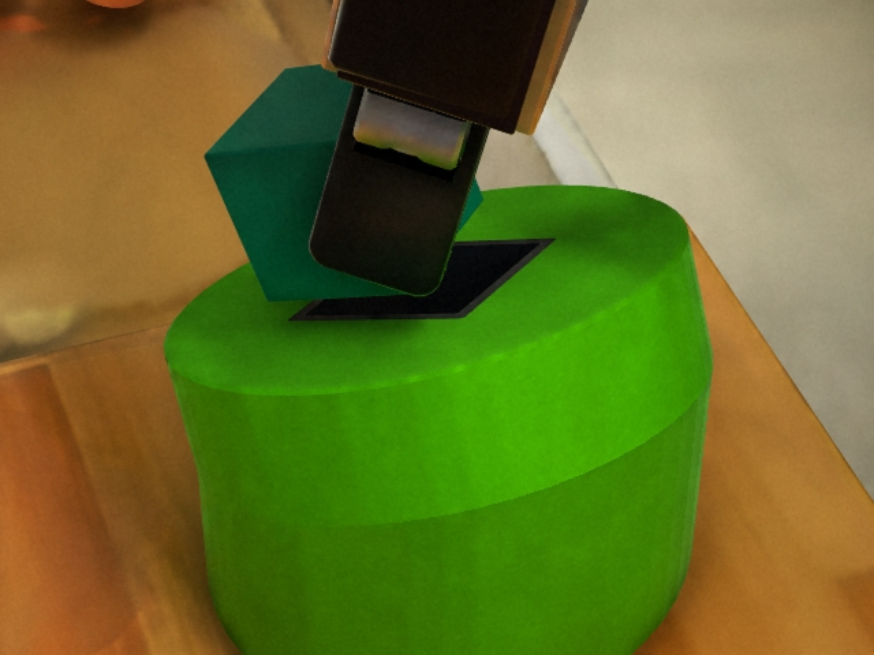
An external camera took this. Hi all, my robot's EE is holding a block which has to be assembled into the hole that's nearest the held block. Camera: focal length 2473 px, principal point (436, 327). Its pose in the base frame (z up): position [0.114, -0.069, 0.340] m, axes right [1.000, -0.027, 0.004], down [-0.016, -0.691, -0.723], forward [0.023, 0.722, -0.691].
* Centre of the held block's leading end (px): (376, 251)
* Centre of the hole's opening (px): (423, 279)
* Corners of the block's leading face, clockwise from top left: (343, 211), (485, 199), (412, 295), (266, 304)
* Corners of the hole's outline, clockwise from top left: (303, 315), (391, 248), (540, 243), (458, 313)
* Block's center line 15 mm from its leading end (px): (345, 175)
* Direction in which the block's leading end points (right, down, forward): [0.33, 0.82, 0.46]
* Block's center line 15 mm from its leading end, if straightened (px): (356, 168)
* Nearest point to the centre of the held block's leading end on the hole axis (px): (414, 240)
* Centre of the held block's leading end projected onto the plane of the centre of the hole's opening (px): (386, 290)
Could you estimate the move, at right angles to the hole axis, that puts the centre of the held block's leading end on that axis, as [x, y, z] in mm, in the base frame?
[6.3, 1.9, 0.6]
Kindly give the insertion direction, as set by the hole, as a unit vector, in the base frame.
[0.21, -0.40, -0.89]
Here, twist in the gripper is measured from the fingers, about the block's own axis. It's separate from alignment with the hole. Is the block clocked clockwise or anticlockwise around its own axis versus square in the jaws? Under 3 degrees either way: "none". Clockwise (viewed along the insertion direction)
Clockwise
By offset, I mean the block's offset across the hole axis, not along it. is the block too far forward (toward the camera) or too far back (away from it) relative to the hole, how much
too far forward, 1.1 mm
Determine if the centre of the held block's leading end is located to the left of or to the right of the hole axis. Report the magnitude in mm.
6.5 mm left
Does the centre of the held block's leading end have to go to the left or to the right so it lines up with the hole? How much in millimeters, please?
6.5 mm right
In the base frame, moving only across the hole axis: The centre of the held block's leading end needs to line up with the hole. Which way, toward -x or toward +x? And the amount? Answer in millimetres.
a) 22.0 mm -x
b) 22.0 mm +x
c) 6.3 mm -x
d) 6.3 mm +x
d
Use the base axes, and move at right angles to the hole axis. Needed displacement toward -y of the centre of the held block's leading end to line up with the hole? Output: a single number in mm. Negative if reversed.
-1.9
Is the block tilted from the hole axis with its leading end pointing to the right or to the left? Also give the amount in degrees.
8 degrees right
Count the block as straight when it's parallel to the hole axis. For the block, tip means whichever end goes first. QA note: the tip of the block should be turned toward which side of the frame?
Left
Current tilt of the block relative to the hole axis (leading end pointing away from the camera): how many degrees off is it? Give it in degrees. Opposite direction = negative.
8
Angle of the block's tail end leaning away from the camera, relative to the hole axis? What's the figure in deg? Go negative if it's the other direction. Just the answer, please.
-8
